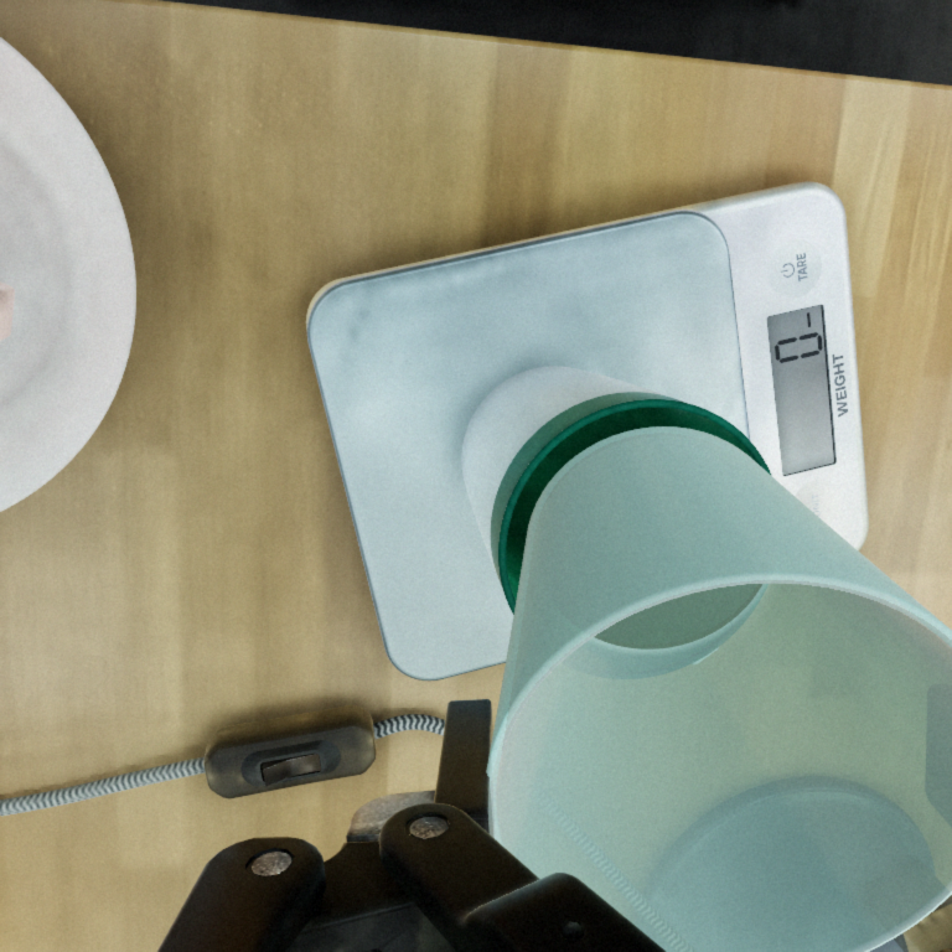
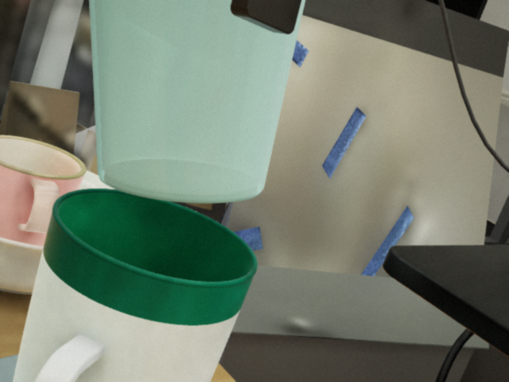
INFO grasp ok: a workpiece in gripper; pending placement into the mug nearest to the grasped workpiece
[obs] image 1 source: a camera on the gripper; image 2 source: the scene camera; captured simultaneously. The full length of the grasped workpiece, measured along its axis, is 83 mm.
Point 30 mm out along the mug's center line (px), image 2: (183, 153)
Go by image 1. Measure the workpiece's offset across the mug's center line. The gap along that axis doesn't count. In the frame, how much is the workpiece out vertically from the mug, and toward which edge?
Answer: 6.8 mm, toward the top edge
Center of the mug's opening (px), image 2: (158, 231)
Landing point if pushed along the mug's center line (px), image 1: (629, 520)
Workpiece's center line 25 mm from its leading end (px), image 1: (672, 599)
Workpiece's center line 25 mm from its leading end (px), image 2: (187, 113)
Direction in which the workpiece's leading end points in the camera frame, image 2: [-0.10, 0.97, 0.23]
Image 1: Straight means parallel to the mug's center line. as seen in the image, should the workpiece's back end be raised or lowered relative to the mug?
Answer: it should be raised.
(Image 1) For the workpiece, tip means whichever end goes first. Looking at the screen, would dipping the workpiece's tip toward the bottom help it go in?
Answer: Yes
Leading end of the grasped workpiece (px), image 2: (181, 183)
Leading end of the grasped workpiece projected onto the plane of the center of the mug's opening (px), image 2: (167, 226)
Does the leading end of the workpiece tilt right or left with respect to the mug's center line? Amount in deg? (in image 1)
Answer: 11 degrees right
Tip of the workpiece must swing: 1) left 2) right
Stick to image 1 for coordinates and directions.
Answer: 1
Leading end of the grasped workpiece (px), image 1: (653, 543)
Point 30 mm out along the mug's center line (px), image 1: (690, 590)
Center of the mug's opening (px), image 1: (644, 546)
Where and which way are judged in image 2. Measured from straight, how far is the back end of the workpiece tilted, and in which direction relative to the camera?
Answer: 3°, away from the camera
